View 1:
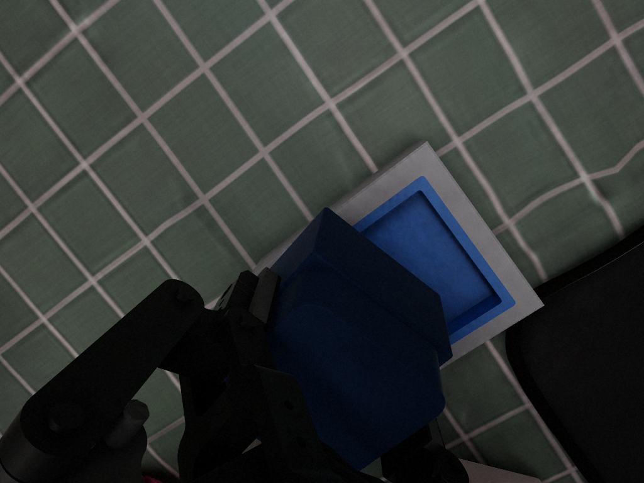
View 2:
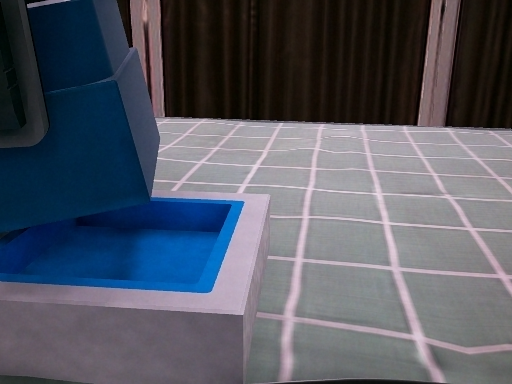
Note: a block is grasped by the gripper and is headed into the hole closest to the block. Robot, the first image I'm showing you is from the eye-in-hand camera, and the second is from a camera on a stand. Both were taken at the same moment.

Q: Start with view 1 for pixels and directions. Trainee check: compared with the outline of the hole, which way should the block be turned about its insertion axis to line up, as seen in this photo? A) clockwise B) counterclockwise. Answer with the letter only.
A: A
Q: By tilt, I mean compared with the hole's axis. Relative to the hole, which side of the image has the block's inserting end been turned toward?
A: Right
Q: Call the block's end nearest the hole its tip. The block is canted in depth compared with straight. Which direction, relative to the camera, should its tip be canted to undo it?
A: Away from the camera
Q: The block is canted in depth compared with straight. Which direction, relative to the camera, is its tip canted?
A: Toward the camera
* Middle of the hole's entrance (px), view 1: [402, 287]
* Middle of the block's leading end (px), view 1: [336, 299]
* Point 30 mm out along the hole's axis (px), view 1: [409, 314]
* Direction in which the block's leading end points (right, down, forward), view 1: [0.11, -0.46, 0.88]
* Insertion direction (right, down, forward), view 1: [0.08, -0.26, 0.96]
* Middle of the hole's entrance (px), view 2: [122, 232]
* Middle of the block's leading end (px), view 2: [69, 182]
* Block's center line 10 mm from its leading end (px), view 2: [60, 157]
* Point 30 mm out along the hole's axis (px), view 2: [115, 143]
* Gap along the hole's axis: 0.0113 m
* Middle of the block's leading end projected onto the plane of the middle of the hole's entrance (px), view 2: [73, 212]
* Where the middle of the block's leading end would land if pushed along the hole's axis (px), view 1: [338, 290]
